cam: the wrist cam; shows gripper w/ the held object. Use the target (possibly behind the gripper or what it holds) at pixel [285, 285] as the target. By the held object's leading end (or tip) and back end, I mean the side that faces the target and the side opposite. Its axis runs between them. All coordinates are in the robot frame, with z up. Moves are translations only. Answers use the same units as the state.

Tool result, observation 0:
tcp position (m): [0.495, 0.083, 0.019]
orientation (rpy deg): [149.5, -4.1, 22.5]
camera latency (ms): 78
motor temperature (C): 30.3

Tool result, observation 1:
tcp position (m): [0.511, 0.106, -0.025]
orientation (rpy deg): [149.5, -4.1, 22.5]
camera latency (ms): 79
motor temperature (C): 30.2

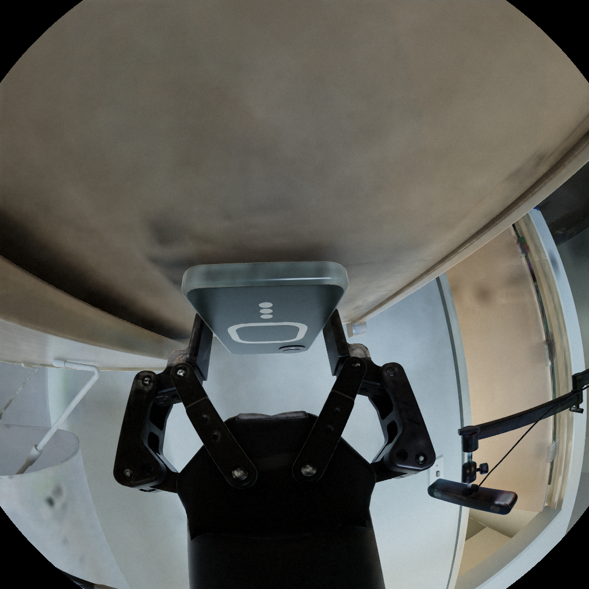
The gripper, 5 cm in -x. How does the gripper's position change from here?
[-0.050, 0.000, 0.000]
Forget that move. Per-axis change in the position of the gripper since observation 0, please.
[0.016, 0.023, -0.044]
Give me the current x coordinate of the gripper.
0.511
